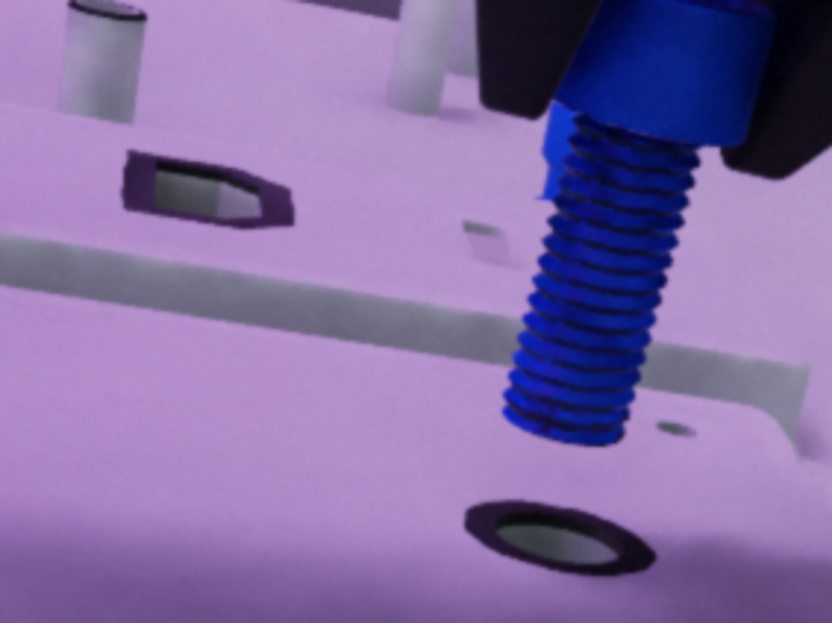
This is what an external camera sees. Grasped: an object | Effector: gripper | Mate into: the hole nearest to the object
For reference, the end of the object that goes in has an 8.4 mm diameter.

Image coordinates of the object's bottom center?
(561, 424)
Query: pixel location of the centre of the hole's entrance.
(558, 537)
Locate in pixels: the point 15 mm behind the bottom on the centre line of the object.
(615, 197)
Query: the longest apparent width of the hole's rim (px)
131
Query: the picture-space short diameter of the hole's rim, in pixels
44
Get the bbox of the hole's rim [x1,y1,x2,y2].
[494, 512, 623, 563]
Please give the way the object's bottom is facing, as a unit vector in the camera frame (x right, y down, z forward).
[-0.25, 0.90, 0.37]
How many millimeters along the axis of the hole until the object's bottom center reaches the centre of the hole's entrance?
8.5 mm
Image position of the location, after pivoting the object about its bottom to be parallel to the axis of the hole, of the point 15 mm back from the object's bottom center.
(609, 196)
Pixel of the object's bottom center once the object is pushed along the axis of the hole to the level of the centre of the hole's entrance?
(536, 546)
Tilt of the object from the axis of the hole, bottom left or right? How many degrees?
2° left
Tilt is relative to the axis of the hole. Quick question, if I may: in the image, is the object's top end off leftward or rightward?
It is off 2° rightward.
